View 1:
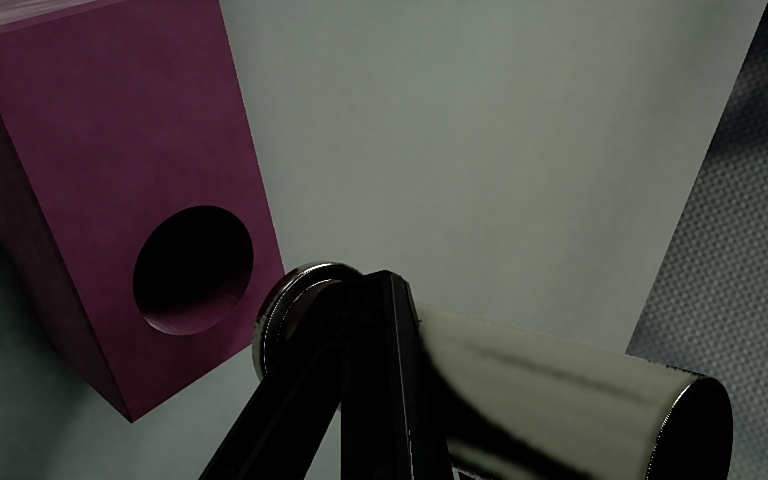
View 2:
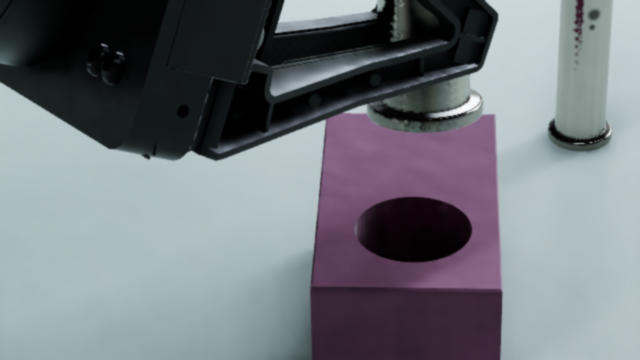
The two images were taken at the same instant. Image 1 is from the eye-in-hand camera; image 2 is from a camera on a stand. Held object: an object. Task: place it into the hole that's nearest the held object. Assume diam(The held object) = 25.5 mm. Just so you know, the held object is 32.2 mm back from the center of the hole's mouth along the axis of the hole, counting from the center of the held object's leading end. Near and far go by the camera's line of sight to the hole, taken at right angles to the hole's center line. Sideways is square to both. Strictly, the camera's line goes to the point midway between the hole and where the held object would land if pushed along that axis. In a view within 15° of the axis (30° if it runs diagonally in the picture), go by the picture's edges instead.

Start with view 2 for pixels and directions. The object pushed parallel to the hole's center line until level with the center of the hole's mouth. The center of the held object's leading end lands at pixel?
(424, 235)
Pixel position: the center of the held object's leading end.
(424, 113)
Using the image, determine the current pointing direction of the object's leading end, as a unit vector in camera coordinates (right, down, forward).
[0.03, 0.93, 0.37]
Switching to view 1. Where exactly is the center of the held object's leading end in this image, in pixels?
(315, 333)
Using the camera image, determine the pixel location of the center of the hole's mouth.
(197, 271)
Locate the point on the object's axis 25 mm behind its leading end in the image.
(418, 371)
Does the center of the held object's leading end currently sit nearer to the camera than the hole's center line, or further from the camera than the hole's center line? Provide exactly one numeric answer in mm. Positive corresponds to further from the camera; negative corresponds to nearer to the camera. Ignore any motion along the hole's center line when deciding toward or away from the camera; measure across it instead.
3.4
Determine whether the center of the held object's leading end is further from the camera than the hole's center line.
yes
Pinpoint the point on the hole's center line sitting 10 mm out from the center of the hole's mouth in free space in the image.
(226, 287)
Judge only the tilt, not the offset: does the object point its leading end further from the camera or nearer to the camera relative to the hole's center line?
further
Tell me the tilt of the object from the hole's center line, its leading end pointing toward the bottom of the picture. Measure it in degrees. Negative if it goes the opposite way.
5
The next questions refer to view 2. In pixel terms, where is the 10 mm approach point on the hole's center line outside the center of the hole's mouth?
(413, 192)
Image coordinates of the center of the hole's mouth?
(413, 228)
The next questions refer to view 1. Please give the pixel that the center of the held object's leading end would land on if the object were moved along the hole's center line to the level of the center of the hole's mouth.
(210, 275)
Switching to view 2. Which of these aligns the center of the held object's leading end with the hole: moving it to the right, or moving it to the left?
left
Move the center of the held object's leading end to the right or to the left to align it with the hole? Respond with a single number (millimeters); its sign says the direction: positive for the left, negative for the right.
2.4
